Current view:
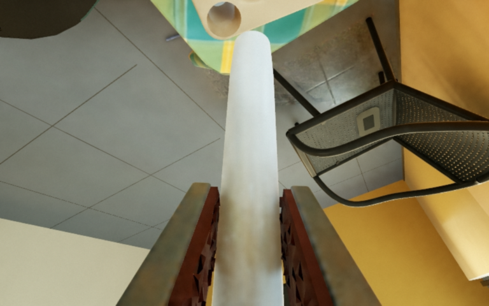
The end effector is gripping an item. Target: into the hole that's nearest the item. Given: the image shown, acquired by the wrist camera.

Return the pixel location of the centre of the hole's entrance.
[224, 20]
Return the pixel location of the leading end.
[252, 46]
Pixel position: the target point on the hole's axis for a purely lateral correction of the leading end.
[231, 47]
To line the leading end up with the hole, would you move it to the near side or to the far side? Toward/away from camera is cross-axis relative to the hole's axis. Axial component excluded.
near side
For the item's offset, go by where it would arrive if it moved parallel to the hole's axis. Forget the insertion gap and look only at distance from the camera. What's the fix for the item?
Move it toward the camera.
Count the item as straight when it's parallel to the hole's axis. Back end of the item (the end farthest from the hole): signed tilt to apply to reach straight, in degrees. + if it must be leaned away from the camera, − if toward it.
-5°
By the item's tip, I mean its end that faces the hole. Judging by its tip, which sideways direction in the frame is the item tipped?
Right
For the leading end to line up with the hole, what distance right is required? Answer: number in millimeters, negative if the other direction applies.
-8
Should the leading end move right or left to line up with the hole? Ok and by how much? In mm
left, 8 mm
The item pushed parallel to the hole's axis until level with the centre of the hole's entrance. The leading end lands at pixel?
[242, 18]
